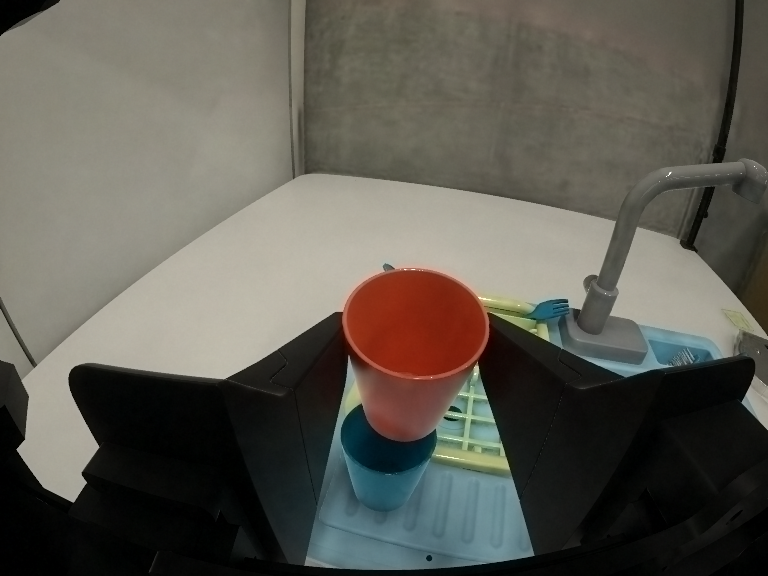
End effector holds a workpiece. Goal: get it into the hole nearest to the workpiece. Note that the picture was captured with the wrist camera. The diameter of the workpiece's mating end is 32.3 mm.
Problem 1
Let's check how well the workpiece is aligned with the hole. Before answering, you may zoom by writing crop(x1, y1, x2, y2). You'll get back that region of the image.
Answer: crop(230, 296, 510, 576)
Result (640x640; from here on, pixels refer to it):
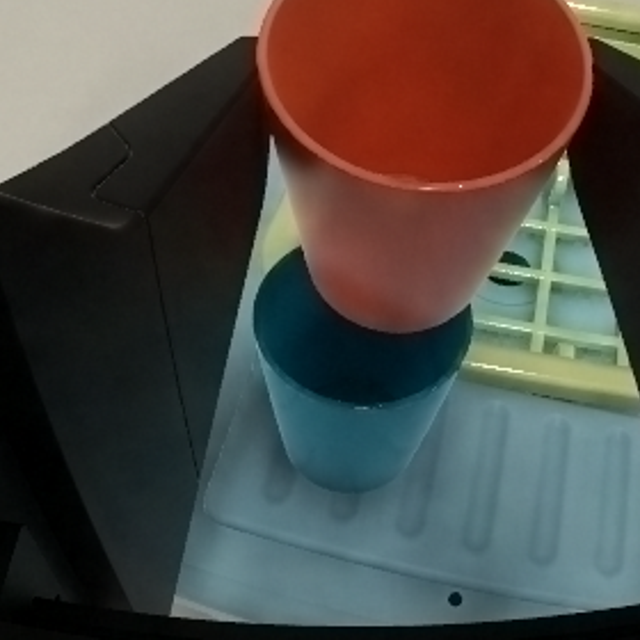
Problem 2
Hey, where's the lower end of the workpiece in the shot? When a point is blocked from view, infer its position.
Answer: (396, 252)
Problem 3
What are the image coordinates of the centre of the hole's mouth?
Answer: (363, 313)
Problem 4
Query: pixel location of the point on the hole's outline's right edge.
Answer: (467, 324)
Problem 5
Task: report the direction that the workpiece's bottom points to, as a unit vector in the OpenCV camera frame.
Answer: [-0.03, 0.72, 0.69]
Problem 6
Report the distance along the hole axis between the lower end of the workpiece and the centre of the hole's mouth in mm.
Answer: 18 mm
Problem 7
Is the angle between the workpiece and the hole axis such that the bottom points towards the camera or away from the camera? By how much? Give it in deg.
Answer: Away, 11°
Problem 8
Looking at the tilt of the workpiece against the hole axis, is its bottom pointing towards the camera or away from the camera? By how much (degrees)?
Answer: Away, 11°
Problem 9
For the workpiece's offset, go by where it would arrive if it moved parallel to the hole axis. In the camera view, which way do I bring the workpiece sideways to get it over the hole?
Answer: To the left
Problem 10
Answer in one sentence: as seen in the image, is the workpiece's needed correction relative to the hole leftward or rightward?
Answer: Its needed correction is leftward.
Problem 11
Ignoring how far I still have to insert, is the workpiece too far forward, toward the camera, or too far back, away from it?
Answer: It's too far back.
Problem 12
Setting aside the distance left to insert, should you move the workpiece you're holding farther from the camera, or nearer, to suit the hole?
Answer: Nearer
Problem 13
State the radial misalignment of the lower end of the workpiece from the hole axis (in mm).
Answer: 5 mm
